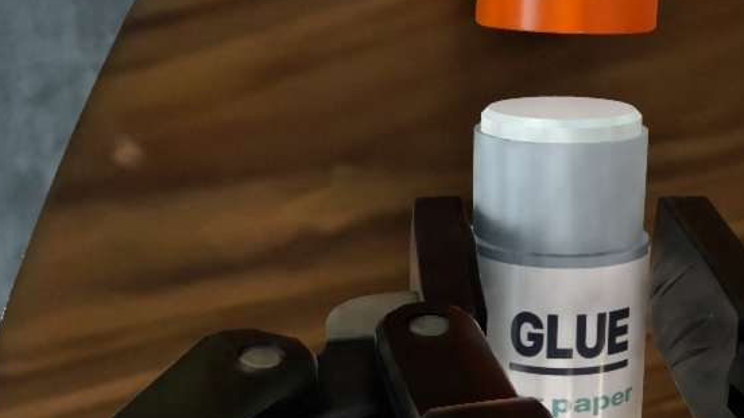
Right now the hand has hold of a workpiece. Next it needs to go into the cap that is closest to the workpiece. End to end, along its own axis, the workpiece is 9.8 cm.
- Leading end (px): [561, 105]
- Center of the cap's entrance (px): [564, 25]
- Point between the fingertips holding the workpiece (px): [550, 254]
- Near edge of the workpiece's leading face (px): [560, 119]
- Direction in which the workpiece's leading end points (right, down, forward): [-0.01, -0.97, -0.26]
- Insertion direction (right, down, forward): [0.03, -0.97, -0.26]
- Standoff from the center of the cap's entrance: 9.8 mm
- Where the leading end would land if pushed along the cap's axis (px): [565, 35]
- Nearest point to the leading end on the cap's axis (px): [560, 89]
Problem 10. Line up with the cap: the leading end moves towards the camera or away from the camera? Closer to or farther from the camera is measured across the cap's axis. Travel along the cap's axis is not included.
Away
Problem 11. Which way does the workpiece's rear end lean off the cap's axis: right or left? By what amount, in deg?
Right, 2°
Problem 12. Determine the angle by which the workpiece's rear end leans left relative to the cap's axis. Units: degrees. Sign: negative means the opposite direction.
-2
